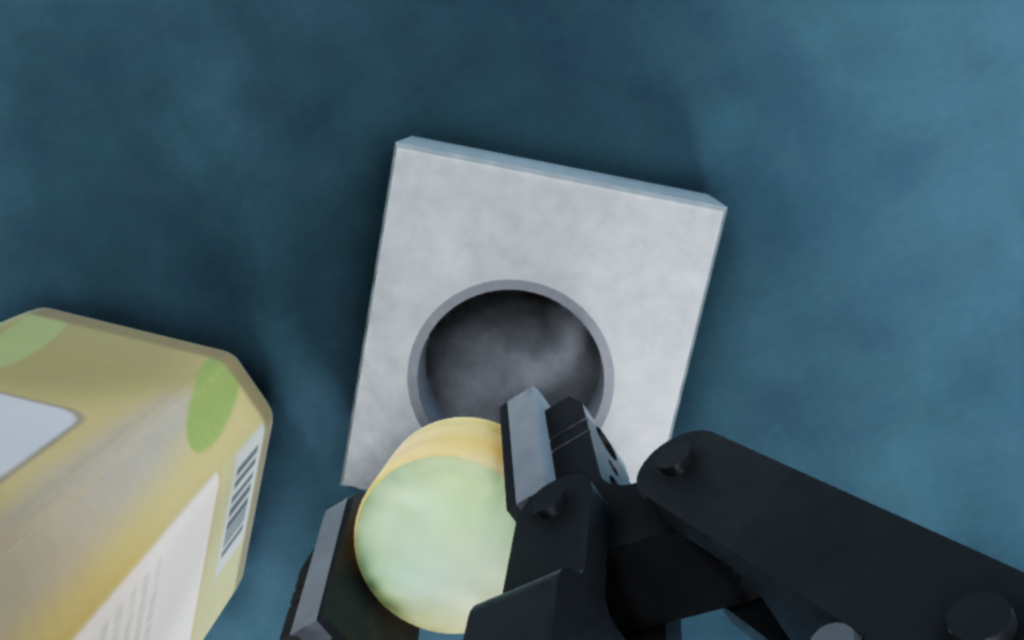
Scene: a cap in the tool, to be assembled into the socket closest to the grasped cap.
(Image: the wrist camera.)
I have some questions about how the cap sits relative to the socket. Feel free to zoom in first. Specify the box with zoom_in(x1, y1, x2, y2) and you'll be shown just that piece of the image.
zoom_in(140, 10, 770, 640)
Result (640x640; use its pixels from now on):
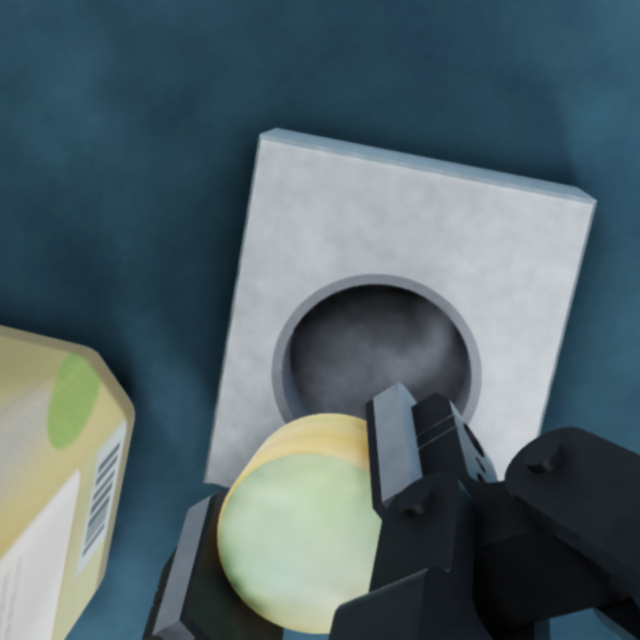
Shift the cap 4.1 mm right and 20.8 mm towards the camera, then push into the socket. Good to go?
Not yet. Tilt the cap's tail end 4 deg right and 3 deg away from the camera, pivoting on its leading end. Then make that move, and push it straight in.
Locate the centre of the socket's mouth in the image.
(376, 377)
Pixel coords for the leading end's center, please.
(333, 498)
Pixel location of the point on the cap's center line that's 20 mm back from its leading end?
(314, 543)
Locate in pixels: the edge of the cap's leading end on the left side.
(246, 481)
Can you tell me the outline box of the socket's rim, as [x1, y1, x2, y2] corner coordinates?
[282, 284, 471, 465]
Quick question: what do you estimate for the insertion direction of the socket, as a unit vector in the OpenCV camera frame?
[0.04, -0.23, 0.97]
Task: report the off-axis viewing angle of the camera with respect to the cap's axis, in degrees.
22 deg
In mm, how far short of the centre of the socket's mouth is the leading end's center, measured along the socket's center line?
10.1 mm
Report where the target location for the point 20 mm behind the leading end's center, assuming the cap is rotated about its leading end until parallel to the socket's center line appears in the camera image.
(322, 551)
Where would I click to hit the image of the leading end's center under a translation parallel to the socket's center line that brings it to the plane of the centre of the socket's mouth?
(337, 476)
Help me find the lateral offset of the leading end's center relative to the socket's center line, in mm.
21.2 mm
